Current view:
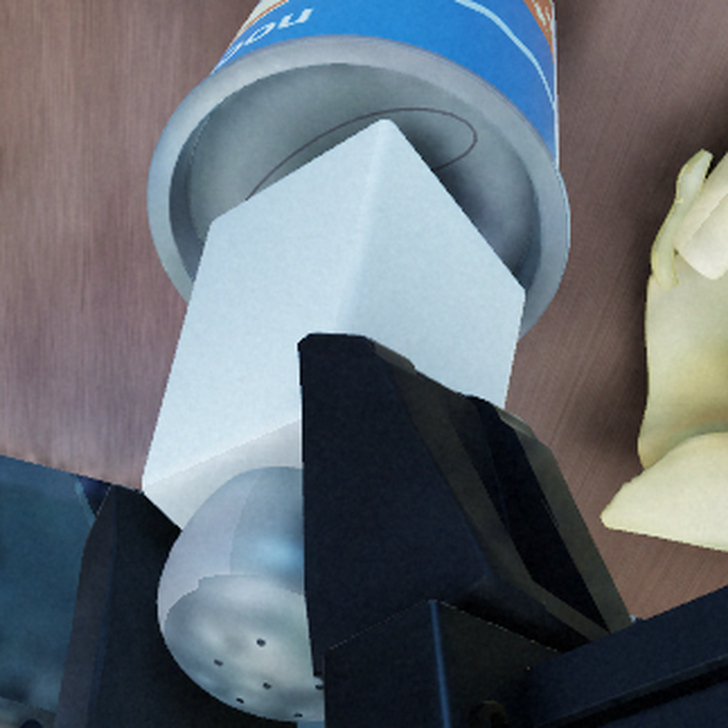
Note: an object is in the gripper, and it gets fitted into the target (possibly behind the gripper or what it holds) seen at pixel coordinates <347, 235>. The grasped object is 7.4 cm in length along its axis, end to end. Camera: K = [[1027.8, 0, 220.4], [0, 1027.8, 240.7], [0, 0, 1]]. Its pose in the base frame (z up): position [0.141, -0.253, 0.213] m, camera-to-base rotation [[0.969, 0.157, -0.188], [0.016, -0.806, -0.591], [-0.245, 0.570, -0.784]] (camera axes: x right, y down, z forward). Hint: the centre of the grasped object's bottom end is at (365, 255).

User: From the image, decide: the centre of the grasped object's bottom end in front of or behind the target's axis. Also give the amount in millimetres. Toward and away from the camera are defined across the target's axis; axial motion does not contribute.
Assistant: Behind, 0.5 mm

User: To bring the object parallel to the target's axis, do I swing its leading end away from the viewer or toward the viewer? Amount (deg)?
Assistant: Toward, 1.0°

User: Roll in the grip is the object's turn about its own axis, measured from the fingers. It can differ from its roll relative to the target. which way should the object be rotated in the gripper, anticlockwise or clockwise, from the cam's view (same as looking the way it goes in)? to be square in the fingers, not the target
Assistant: anticlockwise

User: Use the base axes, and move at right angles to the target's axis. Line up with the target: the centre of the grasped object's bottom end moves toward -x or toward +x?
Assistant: -x

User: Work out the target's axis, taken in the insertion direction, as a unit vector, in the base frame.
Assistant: [0.00, 0.00, -1.00]

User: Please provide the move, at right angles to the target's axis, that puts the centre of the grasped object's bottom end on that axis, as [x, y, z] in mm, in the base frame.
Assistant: [-3.4, 0.9, 0.0]

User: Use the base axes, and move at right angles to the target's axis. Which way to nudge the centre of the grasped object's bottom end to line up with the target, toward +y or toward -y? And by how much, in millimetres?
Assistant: +y, 0.9 mm

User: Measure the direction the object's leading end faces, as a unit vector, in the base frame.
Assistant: [0.00, -0.02, -1.00]
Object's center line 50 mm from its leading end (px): (307, 499)
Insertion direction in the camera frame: [0.24, -0.57, 0.78]
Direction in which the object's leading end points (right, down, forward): [0.25, -0.56, 0.79]
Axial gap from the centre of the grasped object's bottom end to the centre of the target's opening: 3.4 mm
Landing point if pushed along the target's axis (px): (368, 243)
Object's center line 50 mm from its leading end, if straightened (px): (307, 504)
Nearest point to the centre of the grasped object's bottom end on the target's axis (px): (344, 247)
